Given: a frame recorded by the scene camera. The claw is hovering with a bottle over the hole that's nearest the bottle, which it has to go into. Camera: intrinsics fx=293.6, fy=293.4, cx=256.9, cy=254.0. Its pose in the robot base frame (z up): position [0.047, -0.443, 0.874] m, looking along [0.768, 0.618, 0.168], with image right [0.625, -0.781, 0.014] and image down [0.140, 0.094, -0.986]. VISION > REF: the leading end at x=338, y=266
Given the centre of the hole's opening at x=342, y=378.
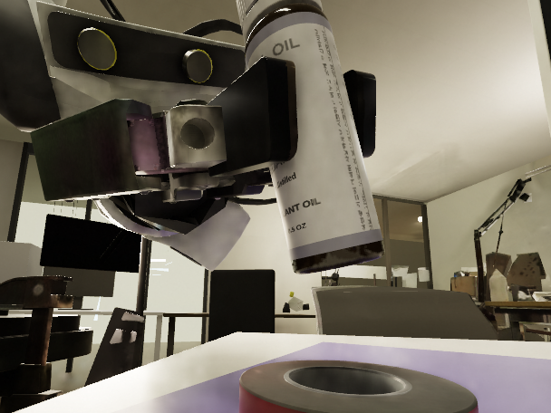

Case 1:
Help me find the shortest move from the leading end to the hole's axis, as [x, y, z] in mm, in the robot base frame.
[0.9, 0.2, 0.0]

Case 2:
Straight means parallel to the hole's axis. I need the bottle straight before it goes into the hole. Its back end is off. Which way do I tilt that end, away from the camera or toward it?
Away from the camera.

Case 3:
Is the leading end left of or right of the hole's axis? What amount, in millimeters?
left, 0.2 mm

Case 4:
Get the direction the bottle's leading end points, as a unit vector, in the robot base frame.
[0.23, -0.11, -0.97]

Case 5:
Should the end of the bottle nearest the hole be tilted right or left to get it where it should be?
left

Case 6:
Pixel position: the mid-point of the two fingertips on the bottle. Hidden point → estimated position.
x=327, y=112

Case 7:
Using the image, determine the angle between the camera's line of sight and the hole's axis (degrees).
77°

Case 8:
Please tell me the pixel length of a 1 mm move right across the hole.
4.3

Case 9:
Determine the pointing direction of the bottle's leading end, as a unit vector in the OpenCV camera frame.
[0.22, 0.98, -0.05]

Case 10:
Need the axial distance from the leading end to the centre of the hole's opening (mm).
27.7 mm

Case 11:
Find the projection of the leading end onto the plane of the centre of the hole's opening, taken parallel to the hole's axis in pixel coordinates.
x=342, y=379
